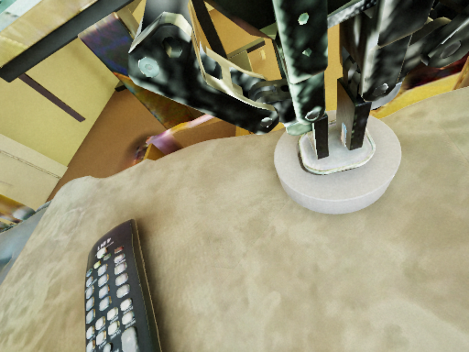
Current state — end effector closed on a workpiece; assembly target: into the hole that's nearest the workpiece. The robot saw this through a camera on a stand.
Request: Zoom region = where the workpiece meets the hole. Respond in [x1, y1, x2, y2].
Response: [280, 80, 420, 220]
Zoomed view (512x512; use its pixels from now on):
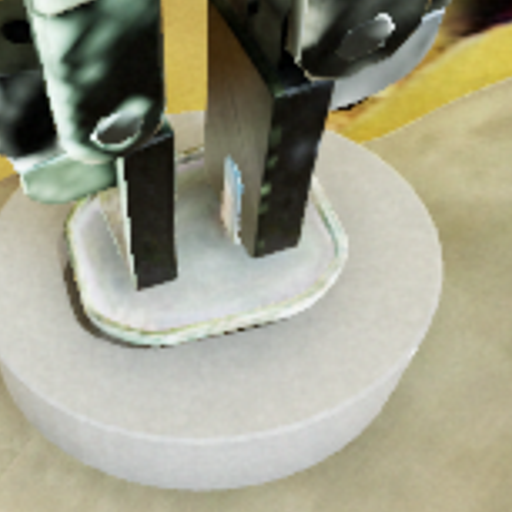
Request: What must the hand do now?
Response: Swing the workpiece's upper end 5 deg to the far side, pivoting on its bottom. Move the workpiece 2 mm left and 5 mm to the far side. Then slide it straight in.
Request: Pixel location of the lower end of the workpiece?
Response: (192, 244)
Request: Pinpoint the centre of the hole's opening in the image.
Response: (179, 254)
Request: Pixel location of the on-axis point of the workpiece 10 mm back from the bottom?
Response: (192, 211)
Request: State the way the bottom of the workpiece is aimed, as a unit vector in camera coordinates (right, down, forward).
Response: [0.41, 0.42, 0.81]
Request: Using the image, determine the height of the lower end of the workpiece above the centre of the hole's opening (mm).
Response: 9
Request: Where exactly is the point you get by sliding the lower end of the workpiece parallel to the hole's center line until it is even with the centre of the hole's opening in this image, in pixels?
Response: (190, 274)
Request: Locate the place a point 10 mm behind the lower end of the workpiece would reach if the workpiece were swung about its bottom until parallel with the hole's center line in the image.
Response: (194, 206)
